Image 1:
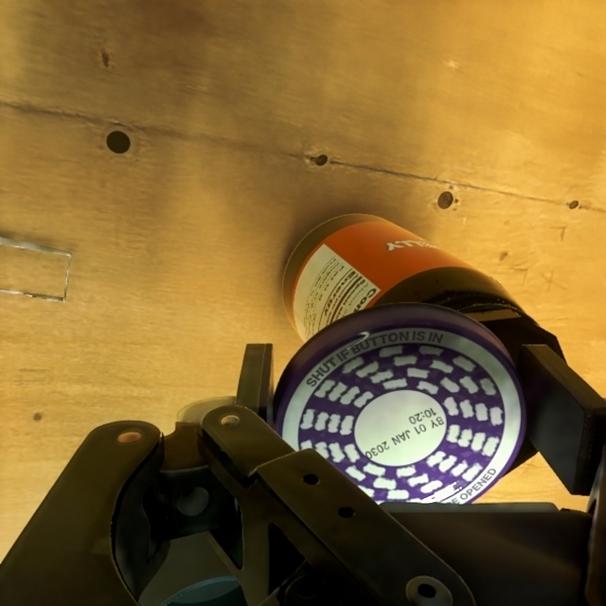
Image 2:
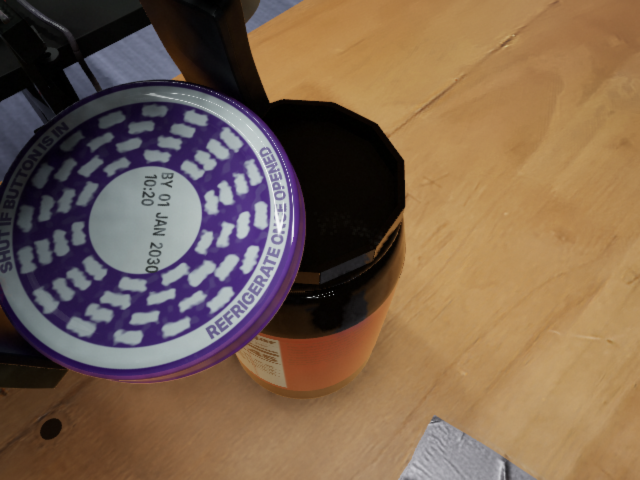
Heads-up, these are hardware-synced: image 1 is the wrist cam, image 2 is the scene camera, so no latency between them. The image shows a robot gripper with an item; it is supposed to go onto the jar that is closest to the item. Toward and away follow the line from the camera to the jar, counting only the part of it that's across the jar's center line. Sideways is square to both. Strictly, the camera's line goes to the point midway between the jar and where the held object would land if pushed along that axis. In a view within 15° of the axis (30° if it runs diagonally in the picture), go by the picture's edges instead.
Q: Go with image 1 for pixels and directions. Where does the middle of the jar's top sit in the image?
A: [487, 405]
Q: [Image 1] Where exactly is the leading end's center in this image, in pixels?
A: [395, 413]
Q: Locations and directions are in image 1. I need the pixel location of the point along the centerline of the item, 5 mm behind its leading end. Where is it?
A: [399, 424]
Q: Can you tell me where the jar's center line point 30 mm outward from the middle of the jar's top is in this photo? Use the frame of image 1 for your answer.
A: [548, 459]
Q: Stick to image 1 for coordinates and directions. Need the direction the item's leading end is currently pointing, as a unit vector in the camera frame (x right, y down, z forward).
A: [-0.04, -0.43, 0.90]
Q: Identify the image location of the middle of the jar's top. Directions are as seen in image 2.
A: [298, 176]
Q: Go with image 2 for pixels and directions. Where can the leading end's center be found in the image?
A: [157, 228]
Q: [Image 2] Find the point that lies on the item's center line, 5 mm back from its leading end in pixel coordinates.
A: [148, 221]
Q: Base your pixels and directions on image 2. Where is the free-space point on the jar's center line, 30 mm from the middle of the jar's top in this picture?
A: [294, 93]
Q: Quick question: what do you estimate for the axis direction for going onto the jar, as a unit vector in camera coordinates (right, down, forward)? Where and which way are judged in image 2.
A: [-0.01, 0.50, 0.87]
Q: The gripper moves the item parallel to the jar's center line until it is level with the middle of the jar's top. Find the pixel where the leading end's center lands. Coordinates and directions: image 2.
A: [173, 257]
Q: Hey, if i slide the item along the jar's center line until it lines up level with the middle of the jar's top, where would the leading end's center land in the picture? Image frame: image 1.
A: [375, 389]
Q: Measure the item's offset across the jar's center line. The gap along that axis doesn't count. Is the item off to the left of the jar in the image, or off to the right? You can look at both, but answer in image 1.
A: It's off to the left.
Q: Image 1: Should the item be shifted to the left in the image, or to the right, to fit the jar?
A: It should be shifted to the right.
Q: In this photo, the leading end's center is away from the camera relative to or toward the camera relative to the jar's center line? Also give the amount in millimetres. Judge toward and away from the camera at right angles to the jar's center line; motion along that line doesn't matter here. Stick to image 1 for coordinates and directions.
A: toward, 34.5 mm
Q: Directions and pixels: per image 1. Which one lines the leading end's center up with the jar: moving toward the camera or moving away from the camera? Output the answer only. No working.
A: away
